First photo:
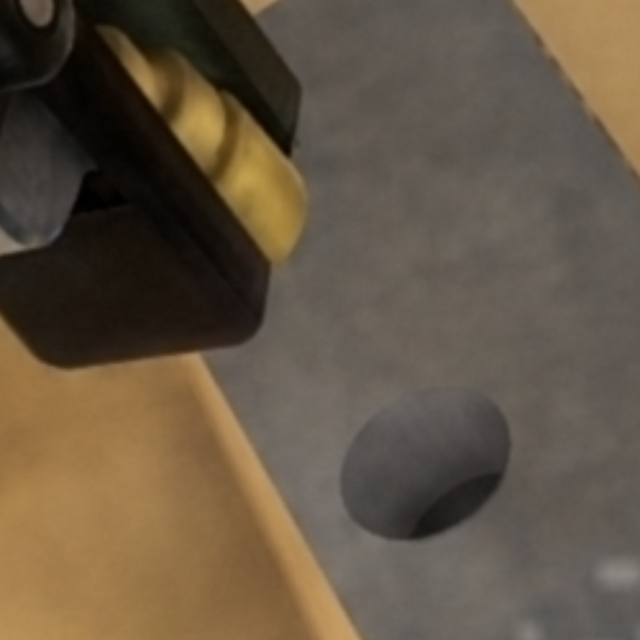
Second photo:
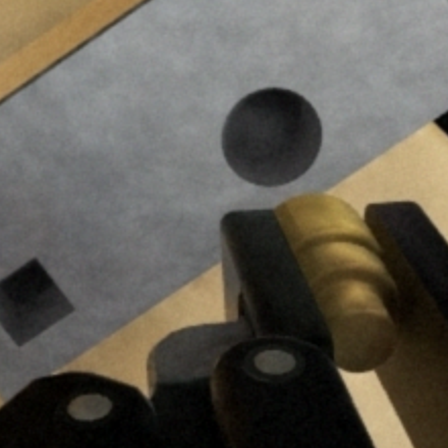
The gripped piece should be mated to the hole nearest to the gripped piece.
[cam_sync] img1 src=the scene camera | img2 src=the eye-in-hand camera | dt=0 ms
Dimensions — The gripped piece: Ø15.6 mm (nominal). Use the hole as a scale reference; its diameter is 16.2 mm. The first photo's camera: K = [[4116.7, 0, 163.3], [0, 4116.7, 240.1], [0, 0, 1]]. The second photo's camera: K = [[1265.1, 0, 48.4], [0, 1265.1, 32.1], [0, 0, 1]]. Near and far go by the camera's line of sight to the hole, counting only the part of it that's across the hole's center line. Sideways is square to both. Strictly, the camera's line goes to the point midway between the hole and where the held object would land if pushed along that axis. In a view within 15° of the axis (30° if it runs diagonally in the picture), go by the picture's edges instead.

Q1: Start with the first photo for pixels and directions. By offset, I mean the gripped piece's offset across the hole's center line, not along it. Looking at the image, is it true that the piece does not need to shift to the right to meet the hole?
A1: No

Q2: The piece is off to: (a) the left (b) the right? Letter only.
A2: a

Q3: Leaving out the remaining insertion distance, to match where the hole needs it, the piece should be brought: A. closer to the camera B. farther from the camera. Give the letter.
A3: A

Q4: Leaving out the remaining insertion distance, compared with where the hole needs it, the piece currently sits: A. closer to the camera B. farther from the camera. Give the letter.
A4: B

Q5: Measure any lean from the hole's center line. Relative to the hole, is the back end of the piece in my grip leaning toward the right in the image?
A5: No

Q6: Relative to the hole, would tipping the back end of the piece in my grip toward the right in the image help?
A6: Yes

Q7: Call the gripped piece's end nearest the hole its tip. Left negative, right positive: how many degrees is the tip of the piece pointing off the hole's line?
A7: 3°

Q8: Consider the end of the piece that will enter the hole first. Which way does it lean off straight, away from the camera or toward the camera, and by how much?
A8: Toward the camera, 2°
